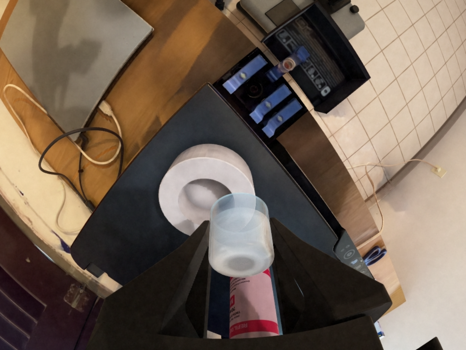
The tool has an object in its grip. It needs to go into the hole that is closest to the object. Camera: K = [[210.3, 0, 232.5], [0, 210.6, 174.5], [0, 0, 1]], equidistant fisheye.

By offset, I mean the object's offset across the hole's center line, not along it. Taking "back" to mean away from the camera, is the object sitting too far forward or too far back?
too far forward
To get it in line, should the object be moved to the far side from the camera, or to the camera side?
To the far side from the camera, 3.7 mm.
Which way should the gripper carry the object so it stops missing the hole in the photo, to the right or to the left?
It should carry it to the left.
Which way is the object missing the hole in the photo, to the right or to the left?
It's missing it to the right.
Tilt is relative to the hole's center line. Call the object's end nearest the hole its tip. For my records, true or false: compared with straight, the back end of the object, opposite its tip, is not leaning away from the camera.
False
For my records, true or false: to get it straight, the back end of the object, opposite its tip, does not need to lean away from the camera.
True
